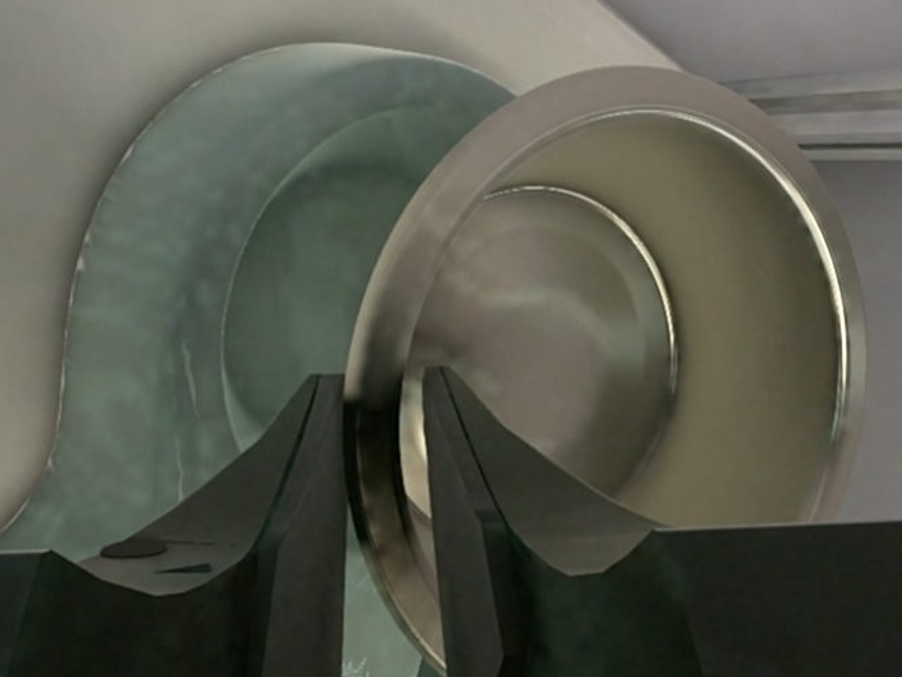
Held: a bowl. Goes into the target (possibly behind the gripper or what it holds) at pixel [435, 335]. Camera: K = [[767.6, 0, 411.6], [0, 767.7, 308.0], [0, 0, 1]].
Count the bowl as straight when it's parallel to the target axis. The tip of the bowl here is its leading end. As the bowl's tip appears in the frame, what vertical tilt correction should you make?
Tip tilted up
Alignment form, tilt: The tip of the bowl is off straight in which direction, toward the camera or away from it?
The tip is off straight by 12° away from the camera.
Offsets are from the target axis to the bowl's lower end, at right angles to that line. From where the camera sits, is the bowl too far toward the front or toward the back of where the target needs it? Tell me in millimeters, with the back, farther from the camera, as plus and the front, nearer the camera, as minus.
+9.6 mm
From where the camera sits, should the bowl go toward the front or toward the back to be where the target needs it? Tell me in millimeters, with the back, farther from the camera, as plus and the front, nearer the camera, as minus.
-9.6 mm
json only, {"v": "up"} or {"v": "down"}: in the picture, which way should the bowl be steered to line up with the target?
{"v": "up"}
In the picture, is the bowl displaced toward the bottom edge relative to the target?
Yes
